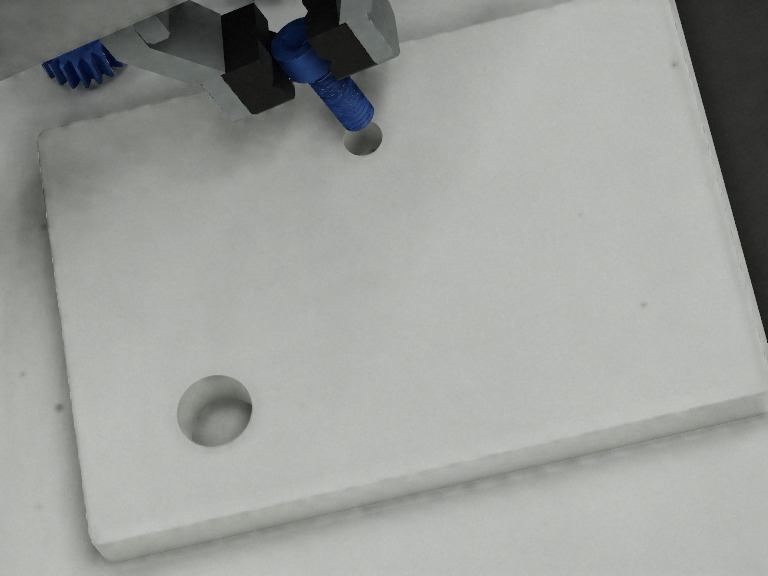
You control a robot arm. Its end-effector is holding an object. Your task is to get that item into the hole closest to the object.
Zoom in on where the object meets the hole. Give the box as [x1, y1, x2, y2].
[260, 0, 430, 170]
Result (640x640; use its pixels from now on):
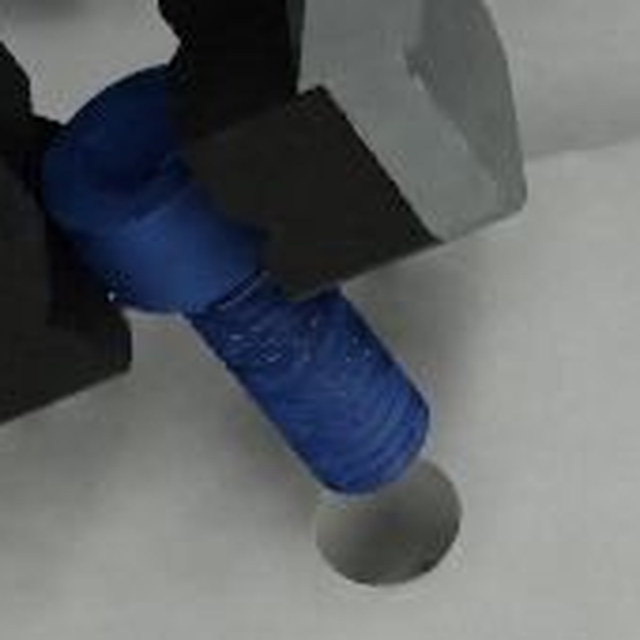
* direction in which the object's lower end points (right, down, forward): [0.48, 0.55, 0.68]
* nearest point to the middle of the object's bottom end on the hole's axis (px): (367, 466)
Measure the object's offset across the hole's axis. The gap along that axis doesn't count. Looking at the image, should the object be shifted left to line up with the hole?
Yes
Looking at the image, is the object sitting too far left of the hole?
No
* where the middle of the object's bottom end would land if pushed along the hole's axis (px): (392, 494)
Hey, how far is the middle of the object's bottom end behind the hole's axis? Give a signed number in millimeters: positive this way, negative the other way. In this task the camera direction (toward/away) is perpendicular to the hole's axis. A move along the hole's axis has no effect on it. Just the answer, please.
+1.5
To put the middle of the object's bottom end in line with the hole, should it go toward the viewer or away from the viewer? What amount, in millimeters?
toward, 1.5 mm
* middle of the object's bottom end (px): (372, 441)
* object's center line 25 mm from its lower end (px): (163, 185)
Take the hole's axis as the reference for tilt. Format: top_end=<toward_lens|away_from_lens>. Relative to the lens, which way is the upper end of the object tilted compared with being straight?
top_end=away_from_lens
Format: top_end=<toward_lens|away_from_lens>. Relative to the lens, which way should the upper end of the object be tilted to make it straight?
top_end=toward_lens
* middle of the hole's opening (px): (387, 518)
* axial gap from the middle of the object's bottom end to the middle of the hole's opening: 6.7 mm
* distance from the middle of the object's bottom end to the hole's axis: 1.7 mm
